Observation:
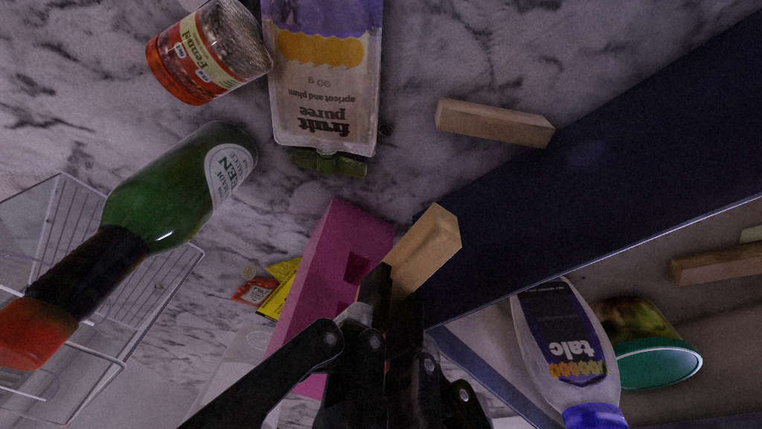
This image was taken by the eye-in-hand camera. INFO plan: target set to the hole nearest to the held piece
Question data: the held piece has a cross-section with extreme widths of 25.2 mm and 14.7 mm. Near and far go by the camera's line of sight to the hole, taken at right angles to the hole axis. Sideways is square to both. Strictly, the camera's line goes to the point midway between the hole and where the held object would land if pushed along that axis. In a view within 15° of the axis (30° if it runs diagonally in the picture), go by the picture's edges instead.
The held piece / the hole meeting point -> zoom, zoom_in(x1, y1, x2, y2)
zoom_in(290, 160, 520, 390)
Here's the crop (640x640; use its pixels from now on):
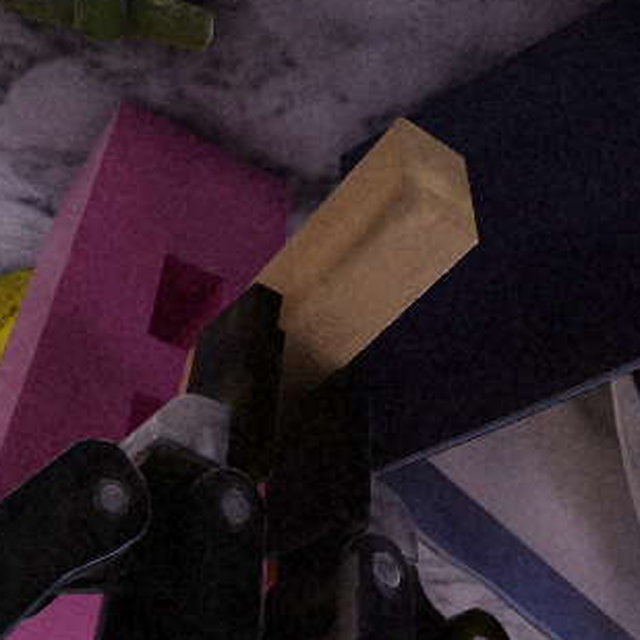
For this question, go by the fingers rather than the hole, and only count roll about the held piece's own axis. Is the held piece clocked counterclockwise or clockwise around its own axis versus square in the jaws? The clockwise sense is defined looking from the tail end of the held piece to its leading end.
Clockwise
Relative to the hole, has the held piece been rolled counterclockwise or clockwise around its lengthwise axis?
Clockwise
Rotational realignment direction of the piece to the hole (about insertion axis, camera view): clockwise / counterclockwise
counterclockwise
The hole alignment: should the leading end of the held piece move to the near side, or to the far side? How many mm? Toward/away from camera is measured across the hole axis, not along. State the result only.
0 mm
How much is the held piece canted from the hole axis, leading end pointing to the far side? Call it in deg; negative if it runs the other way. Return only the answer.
-4
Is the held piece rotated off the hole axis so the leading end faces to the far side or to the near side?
Near side
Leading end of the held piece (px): (206, 410)
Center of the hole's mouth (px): (160, 459)
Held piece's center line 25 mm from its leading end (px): (271, 344)
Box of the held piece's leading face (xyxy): [164, 351, 243, 476]
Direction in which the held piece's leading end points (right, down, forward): [-0.54, 0.68, 0.50]
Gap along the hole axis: 22 mm
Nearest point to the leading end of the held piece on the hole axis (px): (207, 413)
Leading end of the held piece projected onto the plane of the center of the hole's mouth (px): (160, 457)
